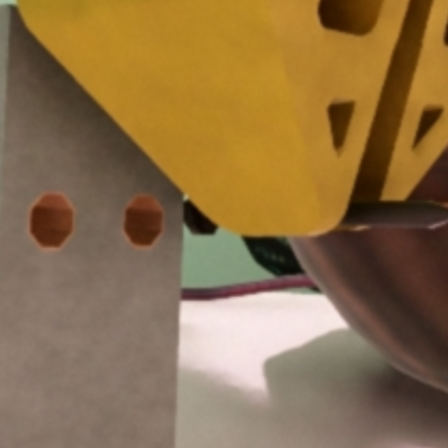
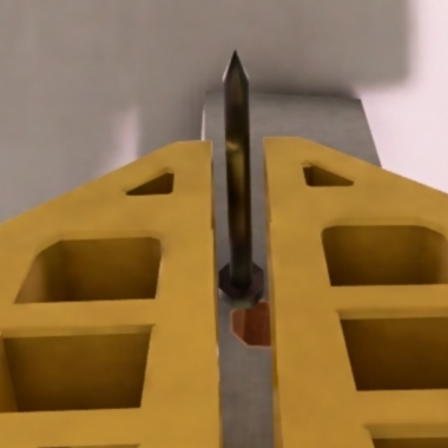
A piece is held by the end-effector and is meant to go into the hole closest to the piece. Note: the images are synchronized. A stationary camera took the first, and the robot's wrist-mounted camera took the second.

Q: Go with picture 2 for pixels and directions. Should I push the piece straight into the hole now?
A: No. Swing the piece's rear end 5 degrees right and 5 degrees away from the camera, pivoting on its leading end. Shift the piece 2 mm right and 2 mm away from the camera. Then slide it straight in.
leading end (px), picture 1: (198, 212)
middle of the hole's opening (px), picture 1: (143, 221)
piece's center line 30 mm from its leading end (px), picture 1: (421, 214)
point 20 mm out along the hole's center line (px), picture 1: (259, 236)
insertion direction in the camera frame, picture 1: [-0.55, 0.02, 0.83]
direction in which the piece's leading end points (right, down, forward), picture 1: [-0.63, 0.09, 0.77]
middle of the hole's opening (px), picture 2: (257, 323)
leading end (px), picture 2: (241, 288)
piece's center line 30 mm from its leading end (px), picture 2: (235, 86)
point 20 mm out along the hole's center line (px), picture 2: (270, 192)
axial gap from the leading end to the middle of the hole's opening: 7 mm
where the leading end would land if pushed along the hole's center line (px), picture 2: (237, 334)
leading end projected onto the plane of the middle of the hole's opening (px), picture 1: (159, 208)
